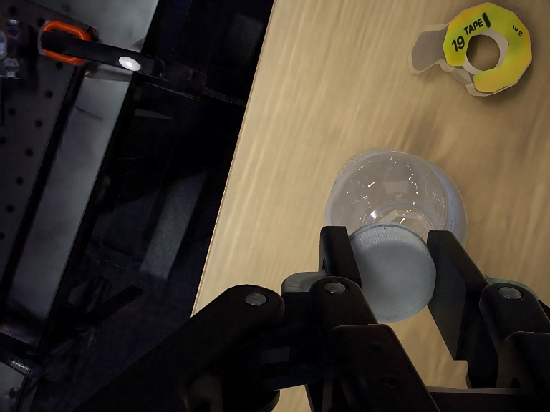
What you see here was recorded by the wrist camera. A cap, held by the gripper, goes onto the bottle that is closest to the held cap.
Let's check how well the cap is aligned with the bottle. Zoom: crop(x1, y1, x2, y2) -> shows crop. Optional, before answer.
crop(280, 150, 480, 350)
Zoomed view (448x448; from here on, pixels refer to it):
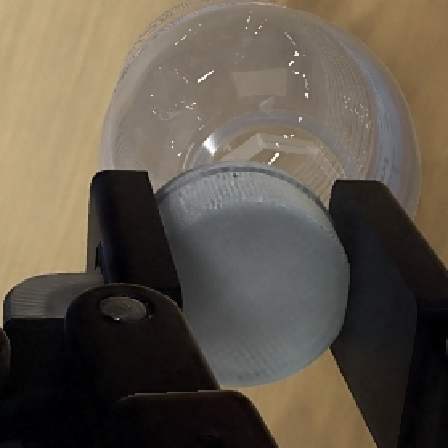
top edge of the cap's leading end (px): (237, 158)
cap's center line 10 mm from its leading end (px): (243, 290)
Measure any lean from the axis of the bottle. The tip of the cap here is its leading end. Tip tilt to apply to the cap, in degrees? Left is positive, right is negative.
-6°
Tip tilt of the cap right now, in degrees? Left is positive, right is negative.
+6°
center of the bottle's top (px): (279, 208)
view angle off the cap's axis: 27°
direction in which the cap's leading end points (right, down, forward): [0.02, -0.34, 0.94]
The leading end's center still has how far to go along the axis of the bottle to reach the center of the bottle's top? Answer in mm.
Hard to tell from nearly end-on: probably 27 to 49 mm. A side view would help.
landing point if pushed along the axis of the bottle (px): (217, 206)
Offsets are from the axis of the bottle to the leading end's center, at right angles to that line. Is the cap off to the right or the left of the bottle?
It's off to the left.
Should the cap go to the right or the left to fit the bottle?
It should go to the right.
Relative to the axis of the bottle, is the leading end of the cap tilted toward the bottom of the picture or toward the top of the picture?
up
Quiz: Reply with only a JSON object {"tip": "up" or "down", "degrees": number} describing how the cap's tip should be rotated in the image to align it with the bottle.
{"tip": "down", "degrees": 12}
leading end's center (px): (230, 256)
